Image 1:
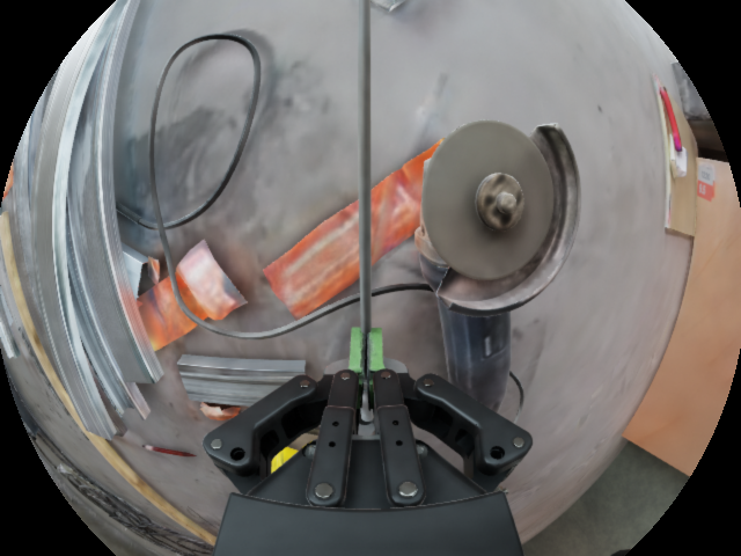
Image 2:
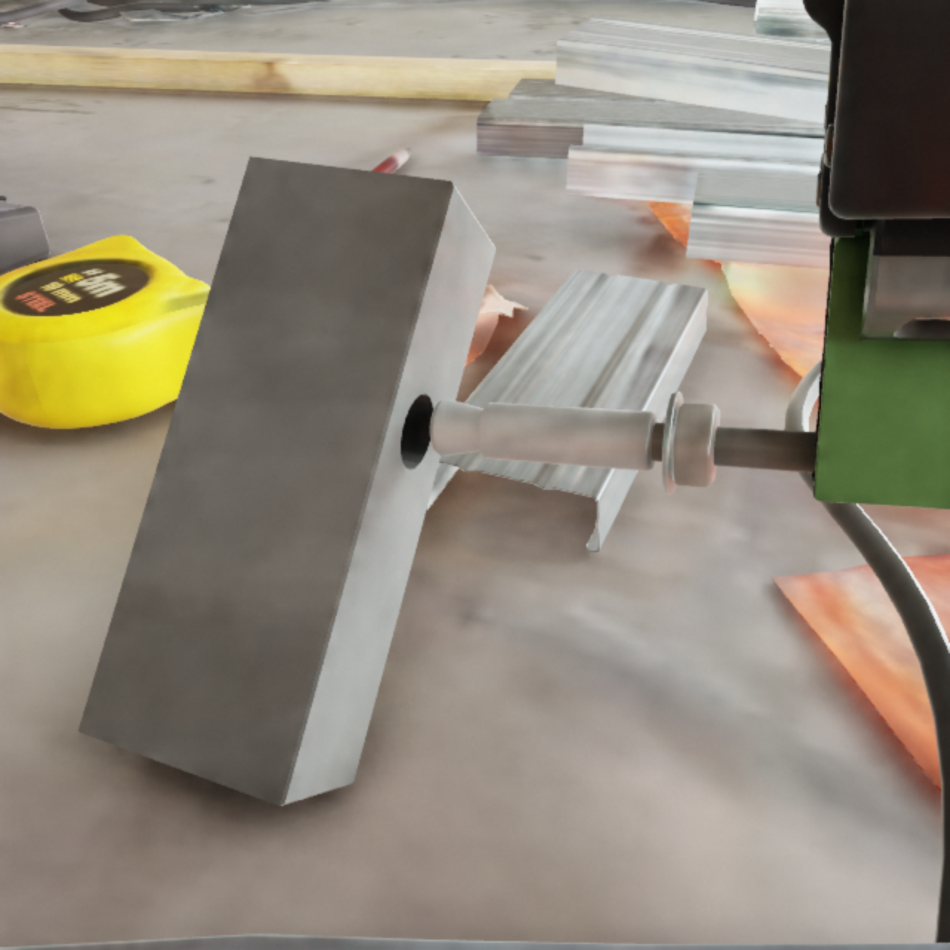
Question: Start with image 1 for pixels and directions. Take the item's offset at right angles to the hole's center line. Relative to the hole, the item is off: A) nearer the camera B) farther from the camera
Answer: A

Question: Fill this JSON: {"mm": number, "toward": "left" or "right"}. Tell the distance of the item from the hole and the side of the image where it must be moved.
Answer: {"mm": 2.0, "toward": "left"}

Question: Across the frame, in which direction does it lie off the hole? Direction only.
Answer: right

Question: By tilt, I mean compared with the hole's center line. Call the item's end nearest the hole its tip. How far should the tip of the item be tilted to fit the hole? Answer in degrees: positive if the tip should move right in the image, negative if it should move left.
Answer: -3°

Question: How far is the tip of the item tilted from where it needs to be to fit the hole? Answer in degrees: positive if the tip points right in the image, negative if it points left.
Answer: +3°

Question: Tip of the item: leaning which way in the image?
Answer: Right

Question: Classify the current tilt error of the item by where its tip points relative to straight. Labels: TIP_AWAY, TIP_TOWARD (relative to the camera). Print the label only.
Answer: TIP_AWAY
